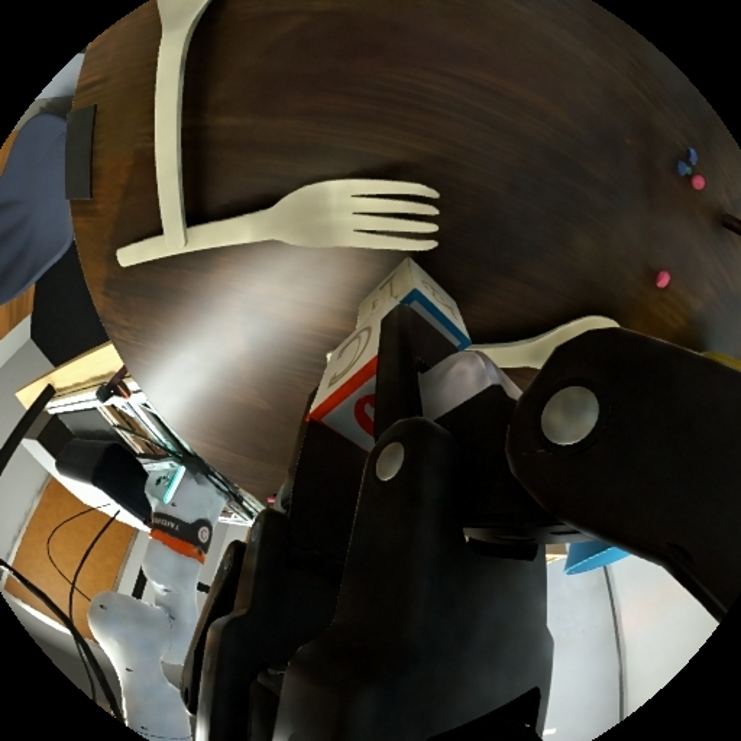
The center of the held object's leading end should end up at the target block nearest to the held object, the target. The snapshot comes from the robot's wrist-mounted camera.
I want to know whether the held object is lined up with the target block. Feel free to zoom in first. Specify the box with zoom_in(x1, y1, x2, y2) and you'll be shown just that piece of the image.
zoom_in(290, 190, 590, 490)
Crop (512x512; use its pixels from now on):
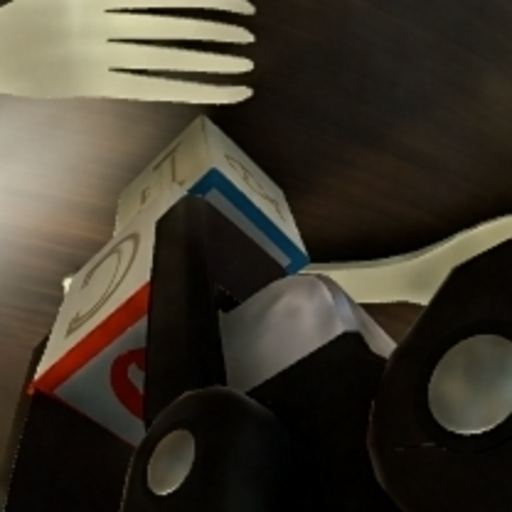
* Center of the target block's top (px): (211, 265)
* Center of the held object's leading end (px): (177, 281)
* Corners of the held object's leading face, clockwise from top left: (71, 277), (173, 178), (287, 286), (180, 362)
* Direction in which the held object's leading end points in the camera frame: [0.13, -0.59, 0.80]
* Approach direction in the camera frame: [0.07, -0.65, 0.76]
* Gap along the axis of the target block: 3.4 mm
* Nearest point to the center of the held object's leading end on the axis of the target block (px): (211, 276)
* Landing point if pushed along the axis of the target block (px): (178, 270)

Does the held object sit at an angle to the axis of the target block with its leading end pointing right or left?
Right

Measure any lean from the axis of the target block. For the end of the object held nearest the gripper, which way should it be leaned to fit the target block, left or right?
right

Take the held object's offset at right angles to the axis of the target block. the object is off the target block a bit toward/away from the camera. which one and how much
away, 1.1 mm

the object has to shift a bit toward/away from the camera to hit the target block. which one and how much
toward, 1.1 mm

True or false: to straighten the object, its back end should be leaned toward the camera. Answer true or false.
false
